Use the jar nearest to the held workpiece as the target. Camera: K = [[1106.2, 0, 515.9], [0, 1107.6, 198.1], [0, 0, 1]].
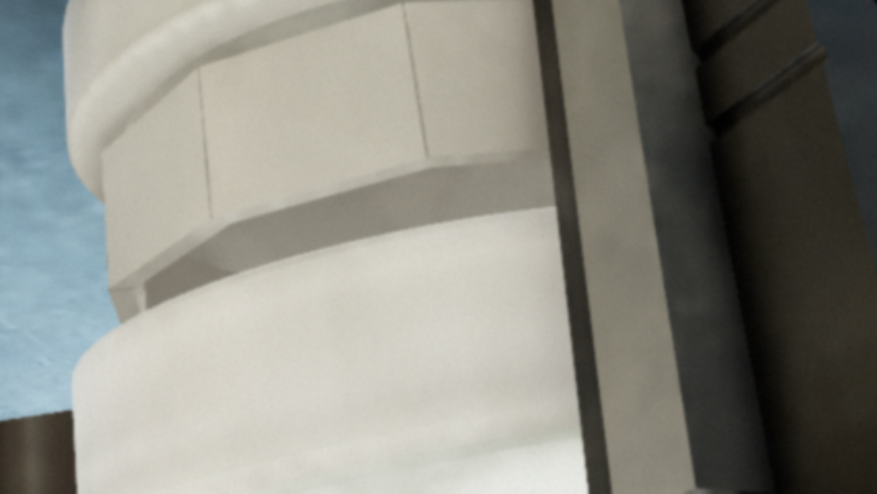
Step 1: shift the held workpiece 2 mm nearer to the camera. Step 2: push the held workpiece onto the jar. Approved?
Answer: Yes. It's already straight, so go ahead.
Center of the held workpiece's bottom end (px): (472, 333)
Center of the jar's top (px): (460, 283)
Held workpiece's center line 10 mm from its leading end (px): (497, 478)
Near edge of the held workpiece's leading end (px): (454, 217)
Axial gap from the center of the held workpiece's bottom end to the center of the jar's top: 3 mm
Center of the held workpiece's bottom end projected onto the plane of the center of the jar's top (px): (466, 292)
